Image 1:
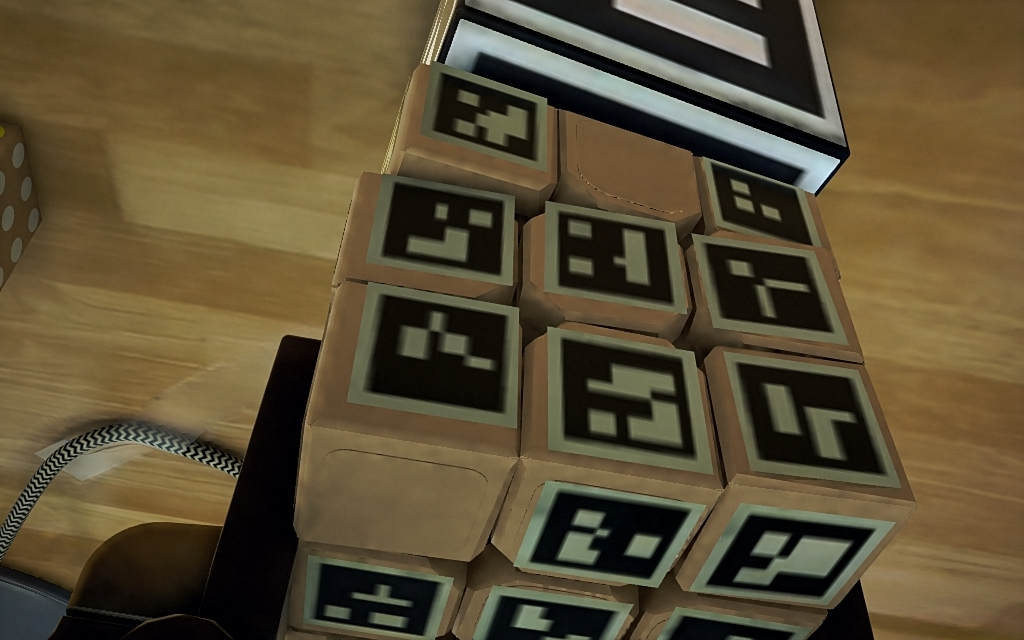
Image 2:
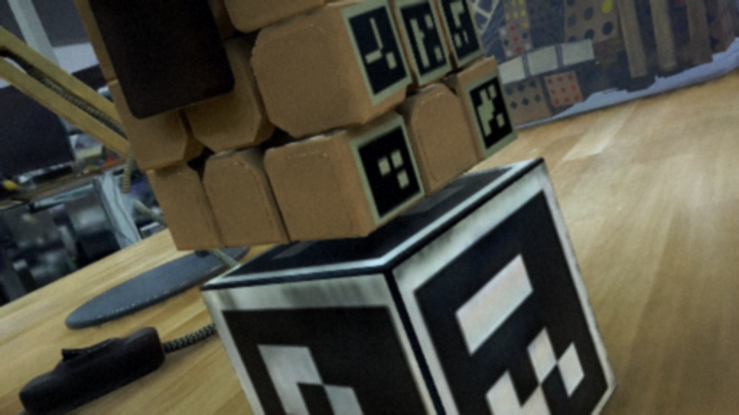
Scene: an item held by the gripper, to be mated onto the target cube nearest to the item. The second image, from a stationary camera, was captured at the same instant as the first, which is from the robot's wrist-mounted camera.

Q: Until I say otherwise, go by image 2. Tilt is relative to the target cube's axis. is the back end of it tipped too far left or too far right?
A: right
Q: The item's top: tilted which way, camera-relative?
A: Toward the camera.
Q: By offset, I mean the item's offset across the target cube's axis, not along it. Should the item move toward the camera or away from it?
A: toward
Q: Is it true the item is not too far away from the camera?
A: No
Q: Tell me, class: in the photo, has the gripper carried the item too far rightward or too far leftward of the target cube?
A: It has carried it too far leftward.
